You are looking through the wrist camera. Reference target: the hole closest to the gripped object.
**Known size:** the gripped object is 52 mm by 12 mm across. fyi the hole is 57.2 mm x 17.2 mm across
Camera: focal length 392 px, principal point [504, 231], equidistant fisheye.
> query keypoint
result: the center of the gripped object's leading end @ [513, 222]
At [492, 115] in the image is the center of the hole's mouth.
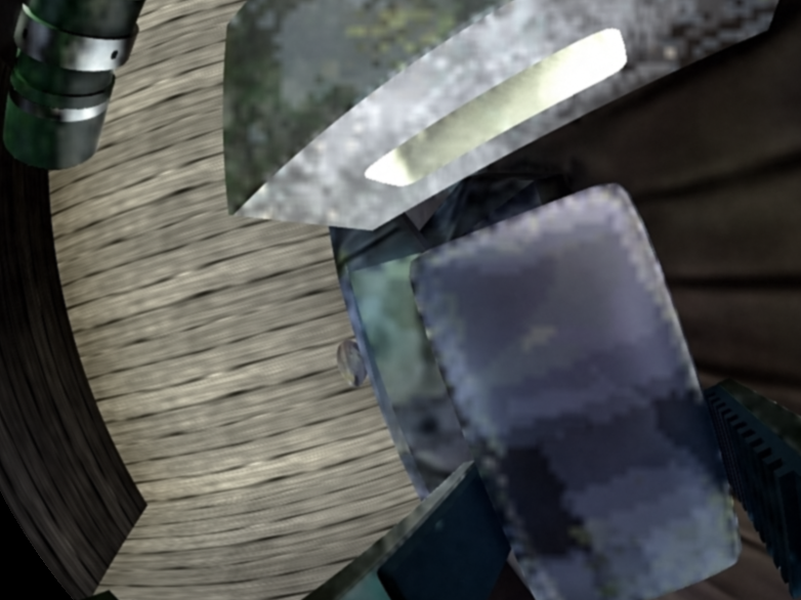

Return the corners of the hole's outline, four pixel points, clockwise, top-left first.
[355, 175], [618, 21], [629, 67], [405, 188]
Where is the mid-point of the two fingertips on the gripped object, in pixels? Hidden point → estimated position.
[608, 475]
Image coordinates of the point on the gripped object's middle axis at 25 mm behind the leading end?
[553, 329]
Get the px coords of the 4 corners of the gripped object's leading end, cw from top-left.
[405, 257], [618, 175], [612, 191], [423, 263]
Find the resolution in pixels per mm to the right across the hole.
5.2
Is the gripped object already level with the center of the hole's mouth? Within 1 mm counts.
No
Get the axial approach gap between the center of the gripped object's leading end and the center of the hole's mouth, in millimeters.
17.3
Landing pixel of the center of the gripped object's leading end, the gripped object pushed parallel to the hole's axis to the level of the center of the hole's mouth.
[487, 155]
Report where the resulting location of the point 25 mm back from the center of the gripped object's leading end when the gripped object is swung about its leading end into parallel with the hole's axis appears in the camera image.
[555, 328]
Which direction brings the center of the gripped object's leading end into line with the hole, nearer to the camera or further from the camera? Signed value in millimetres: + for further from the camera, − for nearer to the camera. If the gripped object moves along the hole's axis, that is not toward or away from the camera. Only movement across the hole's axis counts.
-17.3
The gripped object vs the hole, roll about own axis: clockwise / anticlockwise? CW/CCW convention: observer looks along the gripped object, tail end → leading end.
Clockwise
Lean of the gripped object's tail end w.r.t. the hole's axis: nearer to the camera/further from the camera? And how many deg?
0°
